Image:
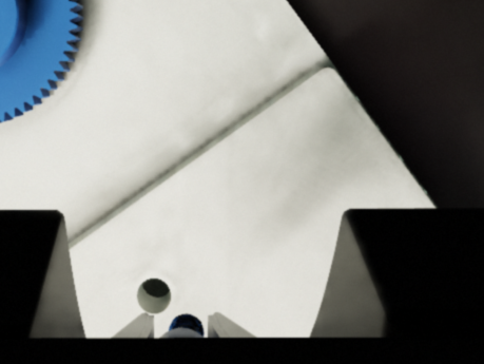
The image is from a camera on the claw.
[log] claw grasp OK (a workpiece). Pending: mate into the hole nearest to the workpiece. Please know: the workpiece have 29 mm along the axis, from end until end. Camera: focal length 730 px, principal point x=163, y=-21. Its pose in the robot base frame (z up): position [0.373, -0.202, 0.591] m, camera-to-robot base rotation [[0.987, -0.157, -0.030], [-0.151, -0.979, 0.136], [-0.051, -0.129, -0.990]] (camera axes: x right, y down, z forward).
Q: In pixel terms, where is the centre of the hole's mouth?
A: x=154, y=295
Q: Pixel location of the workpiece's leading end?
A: x=186, y=332
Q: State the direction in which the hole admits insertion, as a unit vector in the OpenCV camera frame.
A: [0.05, 0.13, 0.99]
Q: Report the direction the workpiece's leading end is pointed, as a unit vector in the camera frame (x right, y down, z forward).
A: [0.07, 0.19, 0.98]
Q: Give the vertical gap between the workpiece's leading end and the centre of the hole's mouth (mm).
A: 26.9 mm
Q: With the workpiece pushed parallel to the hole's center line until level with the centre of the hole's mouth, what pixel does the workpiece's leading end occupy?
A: x=188, y=296
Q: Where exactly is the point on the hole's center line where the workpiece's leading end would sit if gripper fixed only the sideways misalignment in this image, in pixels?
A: x=146, y=330
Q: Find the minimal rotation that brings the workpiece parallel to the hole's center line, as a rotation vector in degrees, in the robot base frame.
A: [4, 1, 0]
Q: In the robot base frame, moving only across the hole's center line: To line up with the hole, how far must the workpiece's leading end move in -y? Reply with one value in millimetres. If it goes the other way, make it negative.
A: -1.5
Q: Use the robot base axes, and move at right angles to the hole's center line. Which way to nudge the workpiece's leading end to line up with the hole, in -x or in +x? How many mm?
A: -x, 9.0 mm
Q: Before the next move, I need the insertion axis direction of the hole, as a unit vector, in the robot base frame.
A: [0.00, 0.00, -1.00]
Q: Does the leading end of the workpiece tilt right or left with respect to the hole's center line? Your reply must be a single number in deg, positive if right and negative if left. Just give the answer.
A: 1.6
